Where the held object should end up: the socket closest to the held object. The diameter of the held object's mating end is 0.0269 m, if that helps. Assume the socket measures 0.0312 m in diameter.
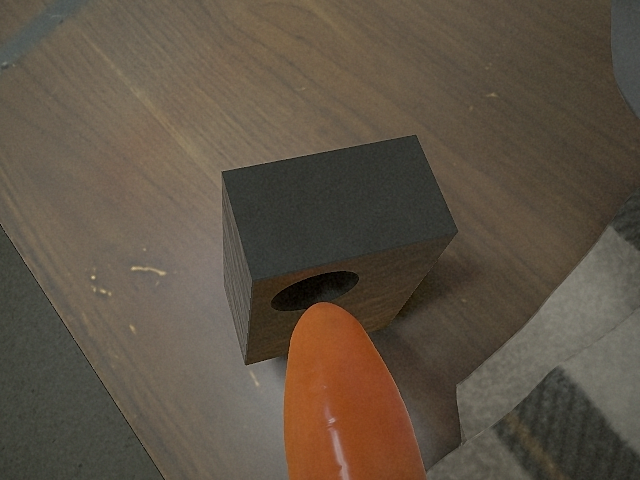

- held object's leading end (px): (319, 303)
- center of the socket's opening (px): (315, 292)
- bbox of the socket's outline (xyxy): [270, 271, 358, 311]
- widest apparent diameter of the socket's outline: 92 px
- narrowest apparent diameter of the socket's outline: 29 px
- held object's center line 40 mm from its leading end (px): (347, 431)
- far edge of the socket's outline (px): (319, 305)
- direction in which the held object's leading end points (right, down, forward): [-0.20, -0.90, 0.39]
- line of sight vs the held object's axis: 73°
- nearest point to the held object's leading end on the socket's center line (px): (320, 307)
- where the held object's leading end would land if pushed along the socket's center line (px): (314, 287)

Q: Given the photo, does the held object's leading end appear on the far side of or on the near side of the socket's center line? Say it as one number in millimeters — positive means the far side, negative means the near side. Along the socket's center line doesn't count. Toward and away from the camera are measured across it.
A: -4.8

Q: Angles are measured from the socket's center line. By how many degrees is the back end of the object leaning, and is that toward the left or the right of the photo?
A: 5°, toward the left.
